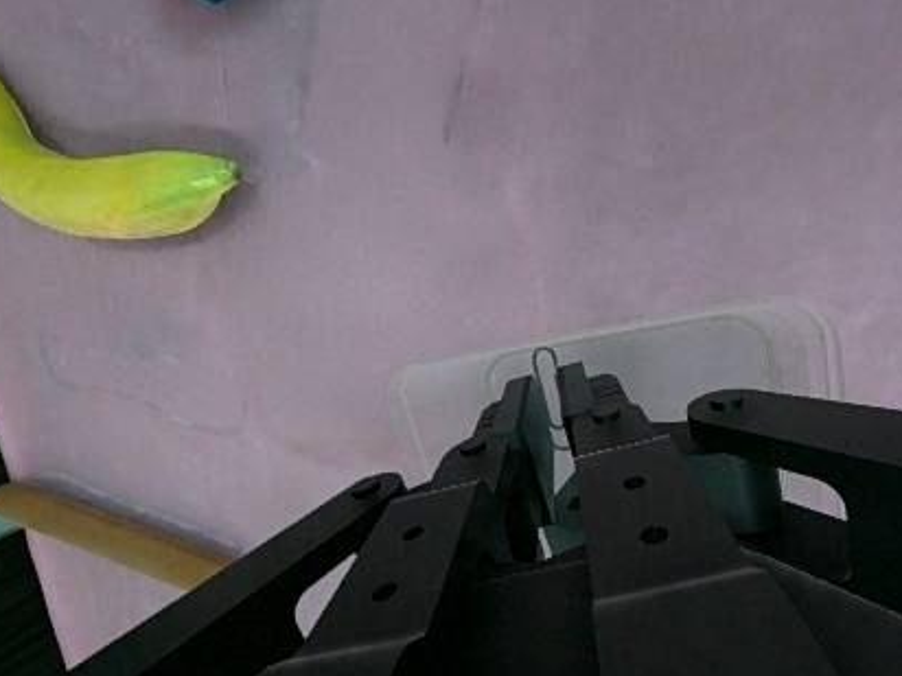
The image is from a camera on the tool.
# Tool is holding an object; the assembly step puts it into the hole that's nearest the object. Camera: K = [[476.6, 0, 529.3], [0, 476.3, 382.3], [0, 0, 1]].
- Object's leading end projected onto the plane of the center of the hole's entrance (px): (585, 505)
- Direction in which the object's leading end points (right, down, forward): [0.25, 0.97, -0.01]
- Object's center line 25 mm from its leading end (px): (542, 359)
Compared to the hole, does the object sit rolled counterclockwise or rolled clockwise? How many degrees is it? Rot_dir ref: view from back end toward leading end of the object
Hard to tell from this view: somewhere between 24 degrees clockwise and 11 degrees counterclockwise. A closer look or another angle would help.
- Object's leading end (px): (566, 451)
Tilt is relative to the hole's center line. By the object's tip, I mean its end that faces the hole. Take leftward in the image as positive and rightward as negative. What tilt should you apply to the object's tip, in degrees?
-5°
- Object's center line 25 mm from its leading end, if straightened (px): (535, 363)
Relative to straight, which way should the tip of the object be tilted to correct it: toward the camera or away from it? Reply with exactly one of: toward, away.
away
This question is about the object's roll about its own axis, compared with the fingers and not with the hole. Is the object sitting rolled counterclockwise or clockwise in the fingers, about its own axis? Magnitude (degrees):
Can't tell exactly from this view: probably between 31 degrees clockwise and 4 degrees counterclockwise. I'd look again from closer, or from another side.
